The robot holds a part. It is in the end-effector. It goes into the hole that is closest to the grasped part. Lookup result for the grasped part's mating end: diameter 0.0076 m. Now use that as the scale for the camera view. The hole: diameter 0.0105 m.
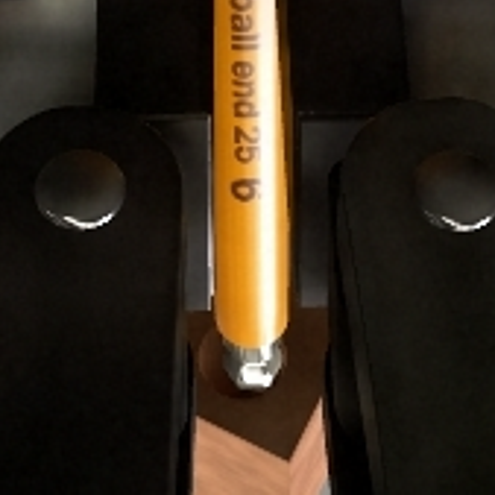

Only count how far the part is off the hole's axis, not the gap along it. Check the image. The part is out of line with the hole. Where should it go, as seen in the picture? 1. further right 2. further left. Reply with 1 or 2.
2

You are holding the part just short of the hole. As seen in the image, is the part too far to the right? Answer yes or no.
Yes

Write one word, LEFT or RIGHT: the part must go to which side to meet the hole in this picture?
LEFT

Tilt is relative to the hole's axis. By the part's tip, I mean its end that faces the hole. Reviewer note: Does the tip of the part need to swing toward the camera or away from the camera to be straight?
The tip needs to swing 7.4° away from the camera.

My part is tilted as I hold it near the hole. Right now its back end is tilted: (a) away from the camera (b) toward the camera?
a

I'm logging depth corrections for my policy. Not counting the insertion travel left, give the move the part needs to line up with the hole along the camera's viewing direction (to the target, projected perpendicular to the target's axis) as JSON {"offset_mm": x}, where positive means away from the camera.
{"offset_mm": 7.8}
